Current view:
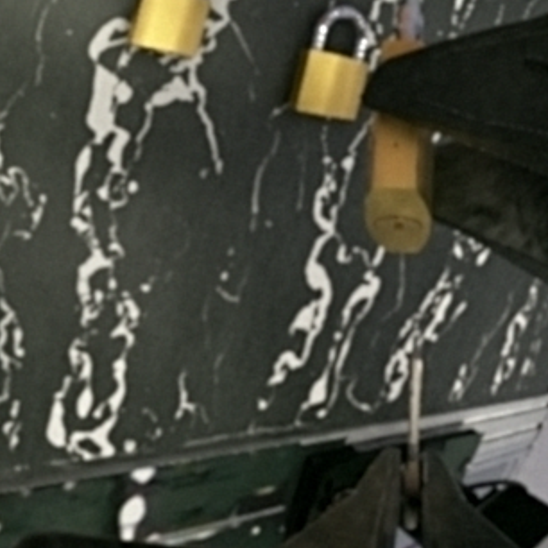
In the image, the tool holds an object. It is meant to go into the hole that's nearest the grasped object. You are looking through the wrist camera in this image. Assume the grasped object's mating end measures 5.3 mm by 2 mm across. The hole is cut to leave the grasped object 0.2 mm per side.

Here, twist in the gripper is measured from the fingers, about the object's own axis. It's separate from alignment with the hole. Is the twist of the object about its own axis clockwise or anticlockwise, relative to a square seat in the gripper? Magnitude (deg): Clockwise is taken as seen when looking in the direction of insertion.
Hard to tell from this view: somewhere between 30.0° clockwise and 7.0° anticlockwise. I'd look again from closer, or from another side.
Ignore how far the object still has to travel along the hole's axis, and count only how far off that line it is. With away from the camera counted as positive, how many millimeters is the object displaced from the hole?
-2.2 mm
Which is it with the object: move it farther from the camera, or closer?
Move it farther from the camera, 2.2 mm.
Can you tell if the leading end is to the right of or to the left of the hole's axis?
Right
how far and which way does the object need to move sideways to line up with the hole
6.0 mm left
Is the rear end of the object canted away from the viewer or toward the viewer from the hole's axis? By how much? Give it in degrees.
Away, 7.1°
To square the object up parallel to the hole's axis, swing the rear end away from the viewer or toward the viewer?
Toward
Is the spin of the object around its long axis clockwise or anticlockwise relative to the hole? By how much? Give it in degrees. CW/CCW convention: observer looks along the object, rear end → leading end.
Hard to tell from this view: probably between 23.0° clockwise and 14.0° anticlockwise. A closer look or another angle would help.
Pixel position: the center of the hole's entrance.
[398, 225]
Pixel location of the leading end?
[416, 352]
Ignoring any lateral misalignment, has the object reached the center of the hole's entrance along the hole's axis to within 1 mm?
No
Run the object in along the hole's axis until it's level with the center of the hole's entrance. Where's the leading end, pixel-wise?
[422, 224]
